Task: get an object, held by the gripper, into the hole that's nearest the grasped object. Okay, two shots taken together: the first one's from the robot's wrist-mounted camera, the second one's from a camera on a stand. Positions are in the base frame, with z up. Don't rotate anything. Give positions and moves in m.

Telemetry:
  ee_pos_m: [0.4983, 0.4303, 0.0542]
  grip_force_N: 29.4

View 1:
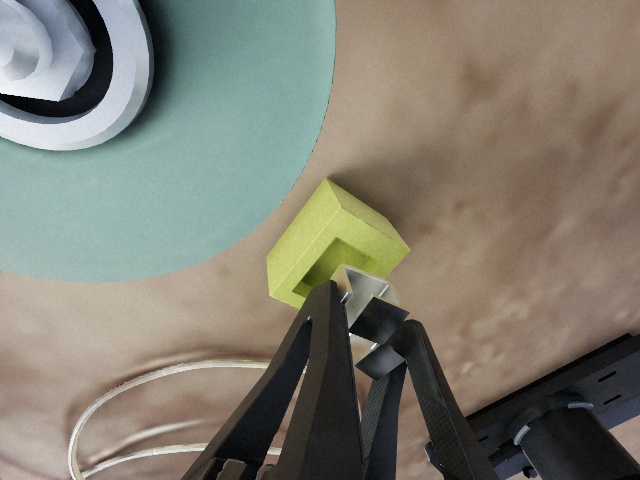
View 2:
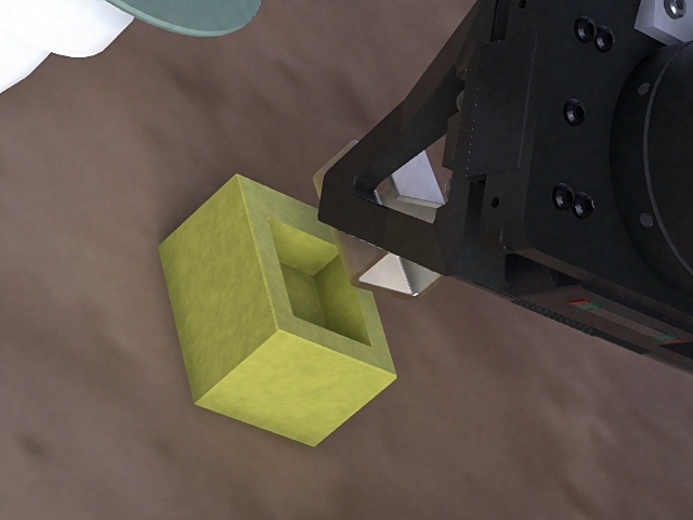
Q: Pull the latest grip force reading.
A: 29.4 N
